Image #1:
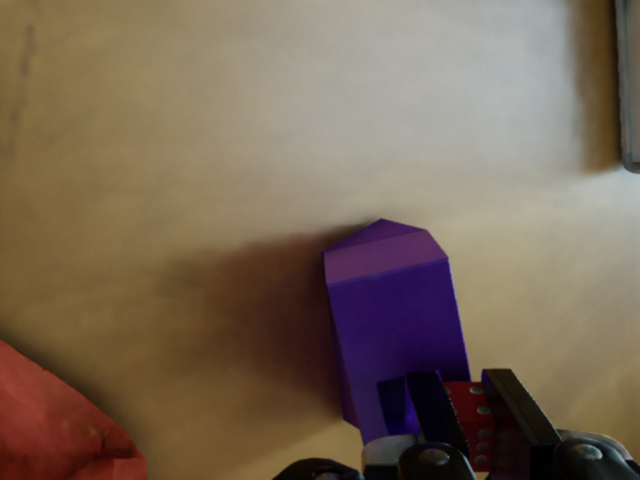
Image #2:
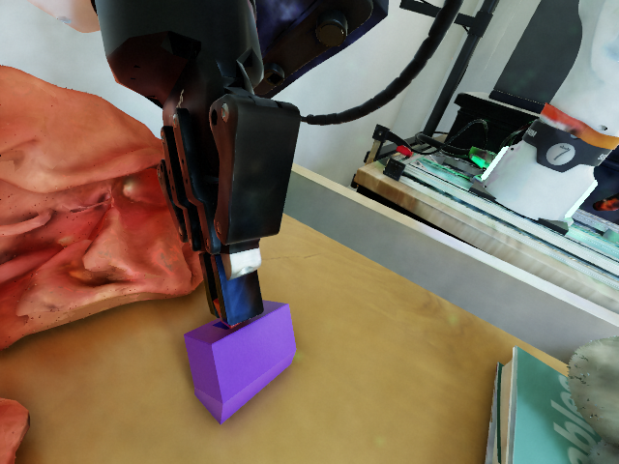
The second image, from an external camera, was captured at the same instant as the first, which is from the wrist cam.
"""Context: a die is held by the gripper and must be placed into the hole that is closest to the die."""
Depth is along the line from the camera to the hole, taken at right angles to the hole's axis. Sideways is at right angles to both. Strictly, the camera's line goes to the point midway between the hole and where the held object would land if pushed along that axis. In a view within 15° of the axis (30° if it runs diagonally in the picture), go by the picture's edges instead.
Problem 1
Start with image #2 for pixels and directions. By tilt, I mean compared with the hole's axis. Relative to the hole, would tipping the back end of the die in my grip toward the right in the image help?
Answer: Yes

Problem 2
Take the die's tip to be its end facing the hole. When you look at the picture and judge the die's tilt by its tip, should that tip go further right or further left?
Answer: The tip should go further left.

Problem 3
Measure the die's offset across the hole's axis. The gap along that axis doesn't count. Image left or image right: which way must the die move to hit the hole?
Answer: Image left
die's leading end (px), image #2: (237, 318)
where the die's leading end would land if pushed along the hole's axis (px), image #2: (238, 324)
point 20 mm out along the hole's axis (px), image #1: (426, 445)

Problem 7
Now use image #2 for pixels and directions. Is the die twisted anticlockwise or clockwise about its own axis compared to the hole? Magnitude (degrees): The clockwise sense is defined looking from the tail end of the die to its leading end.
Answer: clockwise, 12.9°

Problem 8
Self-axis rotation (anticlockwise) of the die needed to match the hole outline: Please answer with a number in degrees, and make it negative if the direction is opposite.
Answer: 12.9
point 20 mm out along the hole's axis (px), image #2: (224, 289)

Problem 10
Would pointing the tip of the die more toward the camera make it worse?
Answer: No

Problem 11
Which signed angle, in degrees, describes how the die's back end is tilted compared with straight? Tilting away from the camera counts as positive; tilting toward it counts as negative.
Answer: -4.5°
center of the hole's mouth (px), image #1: (413, 404)
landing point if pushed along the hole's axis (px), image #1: (450, 399)

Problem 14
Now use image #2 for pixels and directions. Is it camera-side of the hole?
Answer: Yes.

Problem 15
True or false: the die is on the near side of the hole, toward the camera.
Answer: True
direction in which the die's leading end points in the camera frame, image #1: [-0.02, -0.41, 0.91]
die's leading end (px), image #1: (453, 406)
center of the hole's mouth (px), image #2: (230, 321)
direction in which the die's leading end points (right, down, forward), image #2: [0.30, 0.93, 0.22]

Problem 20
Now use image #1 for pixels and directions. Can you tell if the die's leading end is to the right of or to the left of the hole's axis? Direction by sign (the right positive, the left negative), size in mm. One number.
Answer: 8.8

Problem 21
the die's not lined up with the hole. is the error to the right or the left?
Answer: to the right

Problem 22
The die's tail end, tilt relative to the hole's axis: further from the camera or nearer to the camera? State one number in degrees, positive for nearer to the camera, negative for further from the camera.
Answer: -11.2

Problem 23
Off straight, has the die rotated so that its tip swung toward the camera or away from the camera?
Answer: Toward the camera
